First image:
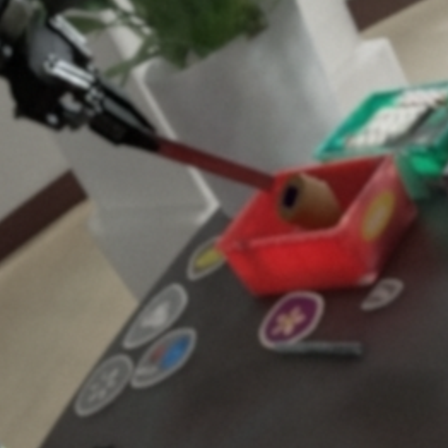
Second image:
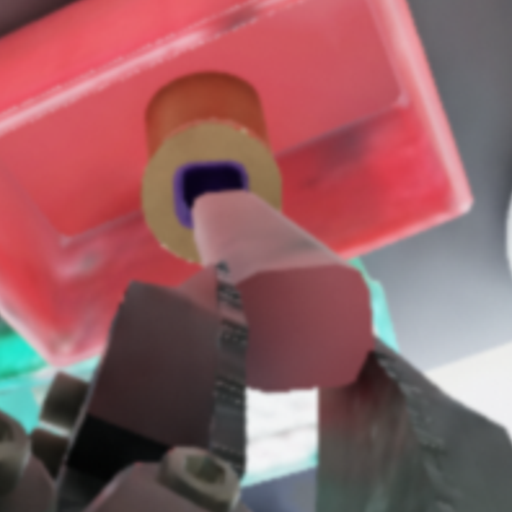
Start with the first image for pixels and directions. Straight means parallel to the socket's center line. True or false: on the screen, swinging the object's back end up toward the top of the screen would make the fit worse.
False

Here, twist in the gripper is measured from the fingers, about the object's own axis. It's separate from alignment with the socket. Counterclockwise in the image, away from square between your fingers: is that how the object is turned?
Yes

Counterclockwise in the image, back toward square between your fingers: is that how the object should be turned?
No

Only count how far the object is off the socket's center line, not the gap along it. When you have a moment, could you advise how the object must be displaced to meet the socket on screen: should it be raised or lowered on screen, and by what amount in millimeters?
Lowered, 4.0 mm

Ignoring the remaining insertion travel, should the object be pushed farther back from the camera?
No.

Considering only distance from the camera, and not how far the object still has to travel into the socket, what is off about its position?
It is too far from the camera

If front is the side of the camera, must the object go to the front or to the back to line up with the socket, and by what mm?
To the front, 3.8 mm.

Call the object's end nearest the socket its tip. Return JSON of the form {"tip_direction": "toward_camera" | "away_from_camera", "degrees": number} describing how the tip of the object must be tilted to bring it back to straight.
{"tip_direction": "away_from_camera", "degrees": 4.3}

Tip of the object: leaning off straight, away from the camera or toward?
Toward
